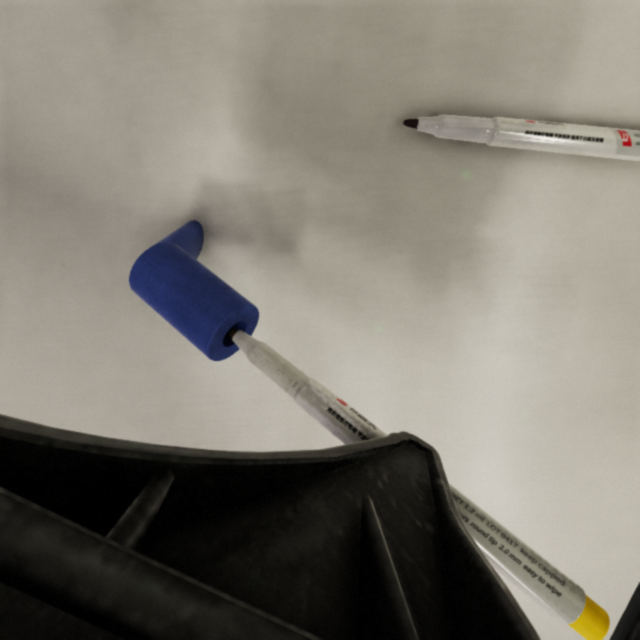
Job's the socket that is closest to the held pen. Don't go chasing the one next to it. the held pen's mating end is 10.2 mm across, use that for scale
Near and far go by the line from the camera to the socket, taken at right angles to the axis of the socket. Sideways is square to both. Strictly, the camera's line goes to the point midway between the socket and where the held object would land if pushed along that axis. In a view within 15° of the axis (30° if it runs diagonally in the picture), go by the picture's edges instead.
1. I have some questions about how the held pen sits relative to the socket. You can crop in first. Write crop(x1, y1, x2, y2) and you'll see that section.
crop(180, 280, 320, 420)
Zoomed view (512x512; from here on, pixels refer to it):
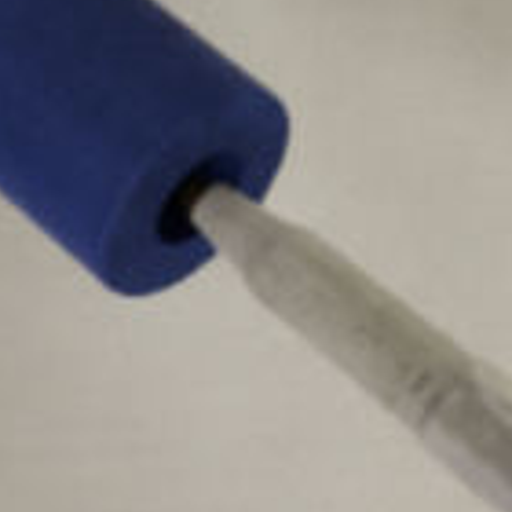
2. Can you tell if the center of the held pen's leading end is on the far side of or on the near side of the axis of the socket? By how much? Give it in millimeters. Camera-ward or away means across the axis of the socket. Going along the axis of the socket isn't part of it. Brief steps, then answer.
Leading end at [187, 186], socket at [201, 197]
Gap along the axis ≈ 1.0 mm
Pushed straight in, it lands at [180, 180]
Its miss has a component of 26.8 px to the near side
Scale that way ≈ 4.8 px/mm
Offset = 26.8 / 4.8 = 5.6 mm
Answer: near side, 5.6 mm
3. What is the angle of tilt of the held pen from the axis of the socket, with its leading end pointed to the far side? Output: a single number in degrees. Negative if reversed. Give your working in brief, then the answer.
Leading end at [187, 186]
30 mm back along its center line: [439, 389]
If it were straight, that would be at [431, 389]
The difference has a component of 7.5 px to the far side
At about 2.85 px/mm, that's 7.5 / 2.85 = 2.6 mm
Its tail end leans asin(2.6 / 30) = 5° that way, so its leading end points to the near side
Answer: -5
